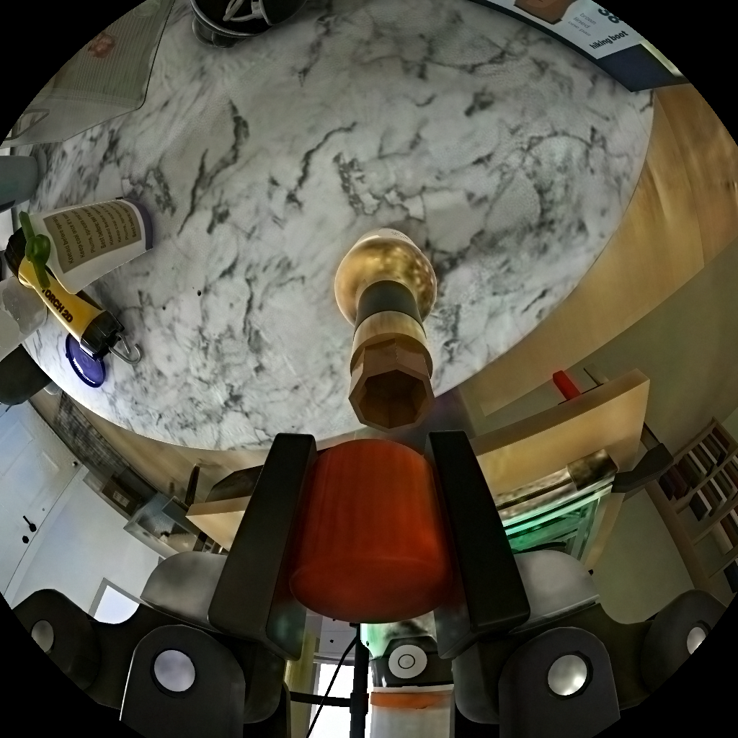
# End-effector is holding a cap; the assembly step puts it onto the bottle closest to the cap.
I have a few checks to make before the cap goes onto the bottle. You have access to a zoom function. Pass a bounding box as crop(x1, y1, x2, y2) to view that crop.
crop(190, 370, 540, 720)
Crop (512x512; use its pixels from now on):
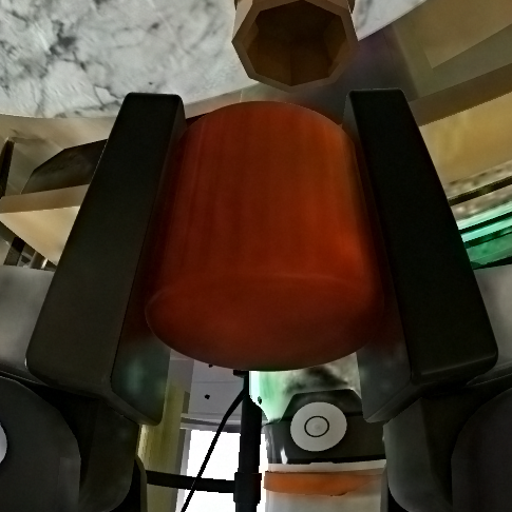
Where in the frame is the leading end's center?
x=267, y=175
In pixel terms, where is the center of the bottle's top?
x=297, y=46
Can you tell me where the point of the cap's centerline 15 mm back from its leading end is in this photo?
x=265, y=276
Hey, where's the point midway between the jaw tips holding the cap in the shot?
x=266, y=147
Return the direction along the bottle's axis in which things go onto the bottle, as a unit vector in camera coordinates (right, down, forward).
[0.03, -0.51, 0.86]
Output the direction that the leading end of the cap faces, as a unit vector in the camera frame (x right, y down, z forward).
[0.03, -0.35, 0.94]
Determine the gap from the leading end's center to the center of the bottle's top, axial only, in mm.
18.6
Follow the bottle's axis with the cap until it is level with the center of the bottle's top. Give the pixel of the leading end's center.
x=270, y=77
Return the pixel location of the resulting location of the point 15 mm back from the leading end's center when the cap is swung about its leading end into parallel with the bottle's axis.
x=263, y=287
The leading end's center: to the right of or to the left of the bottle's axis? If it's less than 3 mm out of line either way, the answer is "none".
Left
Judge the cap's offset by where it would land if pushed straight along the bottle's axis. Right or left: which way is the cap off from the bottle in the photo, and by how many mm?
Left, 4.1 mm
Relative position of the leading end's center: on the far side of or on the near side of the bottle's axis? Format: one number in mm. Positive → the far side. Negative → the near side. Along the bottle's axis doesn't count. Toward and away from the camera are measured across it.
+5.9
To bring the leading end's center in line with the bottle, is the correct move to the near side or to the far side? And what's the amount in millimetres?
5.9 mm to the near side
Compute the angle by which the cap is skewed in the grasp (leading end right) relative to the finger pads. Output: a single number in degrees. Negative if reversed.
+1
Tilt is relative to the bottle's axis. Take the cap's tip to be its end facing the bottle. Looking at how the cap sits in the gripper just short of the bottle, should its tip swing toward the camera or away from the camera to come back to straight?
Its tip should swing 10° toward the camera.
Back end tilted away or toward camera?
toward
